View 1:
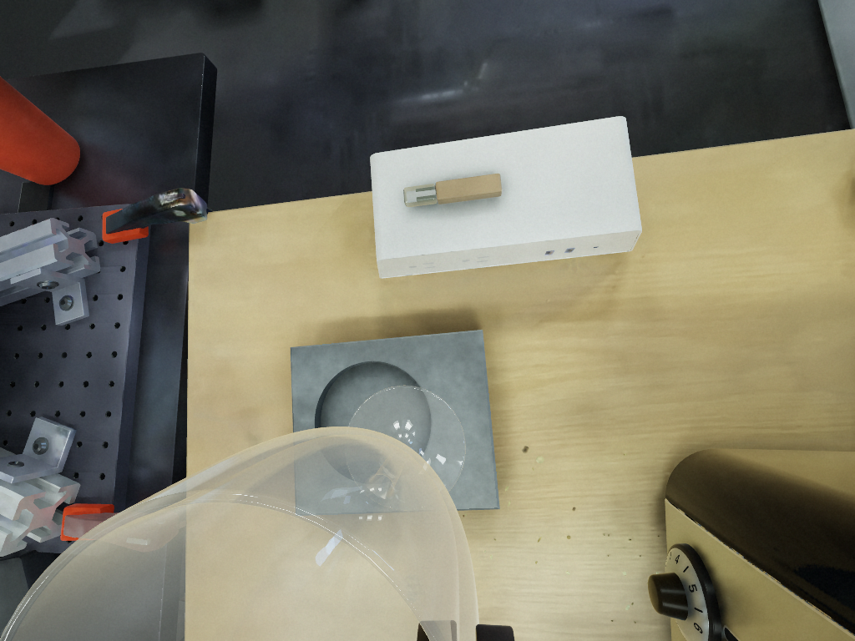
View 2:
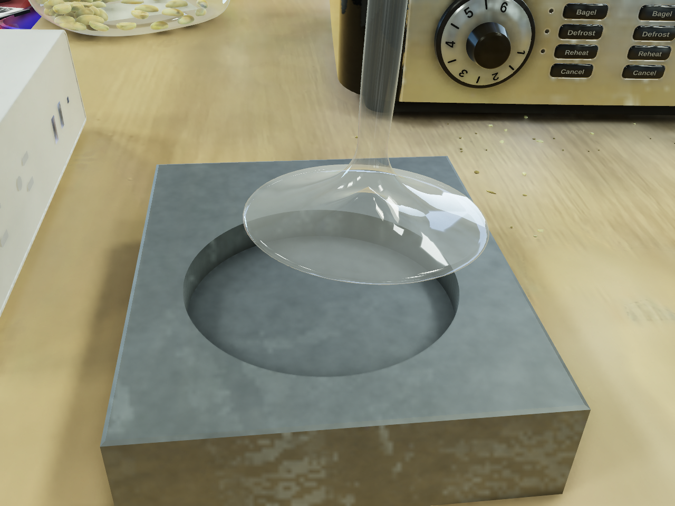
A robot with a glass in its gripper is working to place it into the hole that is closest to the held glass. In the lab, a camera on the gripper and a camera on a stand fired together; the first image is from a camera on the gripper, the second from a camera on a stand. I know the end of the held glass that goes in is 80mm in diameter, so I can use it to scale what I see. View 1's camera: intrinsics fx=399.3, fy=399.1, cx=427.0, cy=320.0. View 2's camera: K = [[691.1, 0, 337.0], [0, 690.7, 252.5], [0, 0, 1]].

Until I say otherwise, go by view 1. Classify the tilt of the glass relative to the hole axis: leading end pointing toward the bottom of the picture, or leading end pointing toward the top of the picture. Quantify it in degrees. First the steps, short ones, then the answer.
Leading end at (404, 446)
50 mm back along its center line: (391, 467)
If it were straight, that would be at (386, 464)
The difference has a component of 3.3 px toward the bottom of the picture
At about 1.93 px/mm, that's 3.3 / 1.93 = 1.7 mm
Its rear end leans asin(1.7 / 50) = 2° that way, so its leading end points toward the top of the picture
Final answer: Up, 2°

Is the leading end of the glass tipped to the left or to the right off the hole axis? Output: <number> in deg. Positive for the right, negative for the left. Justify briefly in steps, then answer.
Leading end at (404, 446)
50 mm back along its center line: (391, 467)
If it were straight, that would be at (386, 464)
The difference has a component of 5.5 px to the right
At about 1.82 px/mm, that's 5.5 / 1.82 = 3.0 mm
Its rear end leans asin(3.0 / 50) = 3° that way, so its leading end points to the left
Final answer: -3

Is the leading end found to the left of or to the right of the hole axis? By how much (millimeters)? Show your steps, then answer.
Leading end at (404, 446), hole at (371, 421)
Gap along the axis ≈ 6.5 mm
Pushed straight in, it lands at (406, 444)
Its miss has a component of 35.2 px to the right
Scale that way ≈ 1.43 px/mm
Offset = 35.2 / 1.43 = 24.6 mm
Final answer: Right, 24.6 mm

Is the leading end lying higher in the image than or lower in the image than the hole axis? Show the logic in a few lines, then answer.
Leading end at (404, 446), hole at (371, 421)
Gap along the axis ≈ 6.5 mm
Pushed straight in, it lands at (406, 444)
Its miss has a component of 22.3 px toward the bottom of the picture
Scale that way ≈ 1.5 px/mm
Offset = 22.3 / 1.5 = 14.9 mm
Final answer: Lower

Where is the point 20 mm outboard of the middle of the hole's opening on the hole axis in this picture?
(362, 425)

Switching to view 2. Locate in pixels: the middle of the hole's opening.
(322, 279)

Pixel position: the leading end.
(365, 219)

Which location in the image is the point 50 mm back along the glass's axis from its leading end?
(379, 67)

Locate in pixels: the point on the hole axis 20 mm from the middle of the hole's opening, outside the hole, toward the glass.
(323, 223)

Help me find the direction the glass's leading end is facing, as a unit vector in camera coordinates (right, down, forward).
[-0.06, 0.86, 0.51]

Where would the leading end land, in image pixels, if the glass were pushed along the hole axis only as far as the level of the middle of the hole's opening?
(364, 235)
